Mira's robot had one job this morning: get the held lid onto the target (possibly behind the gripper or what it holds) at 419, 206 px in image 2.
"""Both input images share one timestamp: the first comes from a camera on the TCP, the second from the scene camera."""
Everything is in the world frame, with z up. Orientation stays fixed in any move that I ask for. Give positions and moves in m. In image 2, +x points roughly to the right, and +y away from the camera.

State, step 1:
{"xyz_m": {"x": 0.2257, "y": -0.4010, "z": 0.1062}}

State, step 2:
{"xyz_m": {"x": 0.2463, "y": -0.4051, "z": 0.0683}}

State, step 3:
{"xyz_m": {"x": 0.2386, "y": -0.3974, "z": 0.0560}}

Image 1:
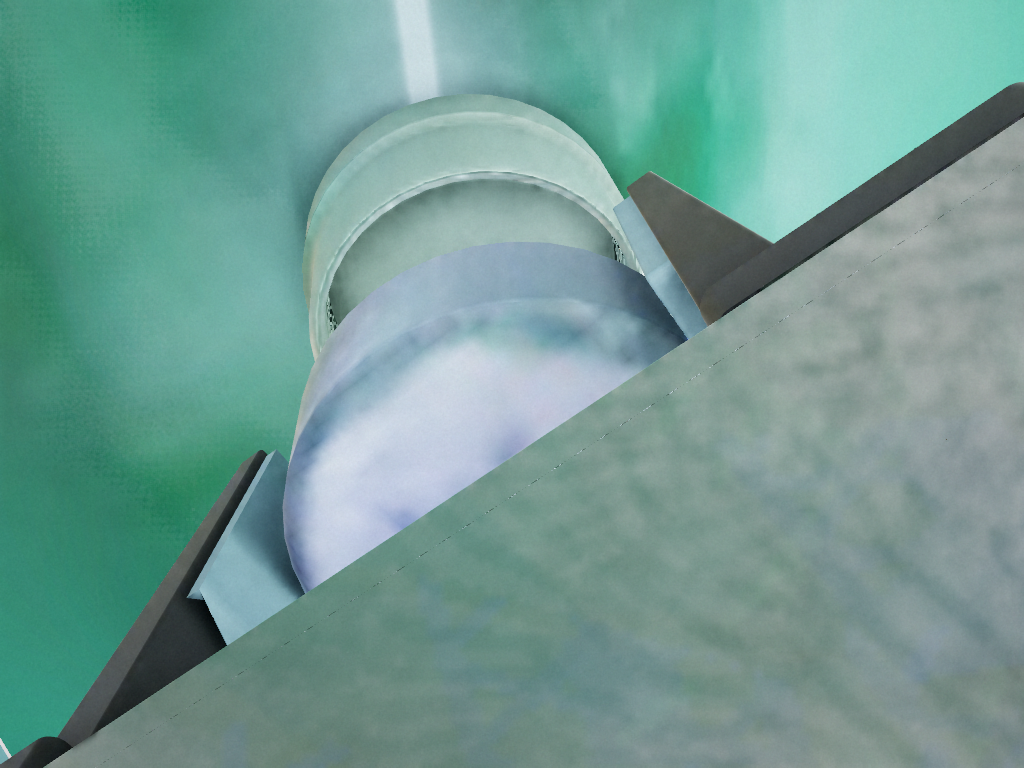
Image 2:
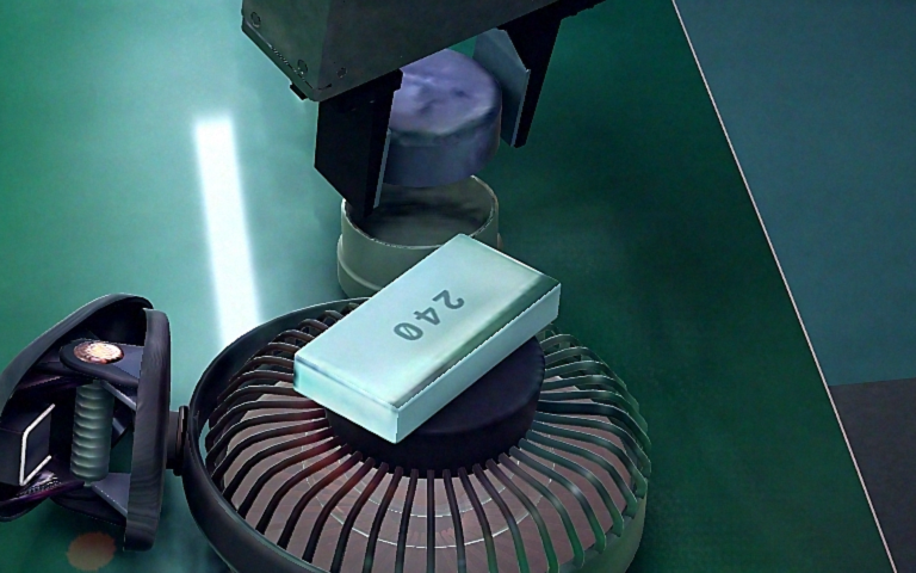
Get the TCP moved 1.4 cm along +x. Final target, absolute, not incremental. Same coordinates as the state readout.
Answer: {"x": 0.2526, "y": -0.3974, "z": 0.0560}
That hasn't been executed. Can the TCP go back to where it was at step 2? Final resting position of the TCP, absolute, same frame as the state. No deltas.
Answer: {"x": 0.2463, "y": -0.4051, "z": 0.0683}
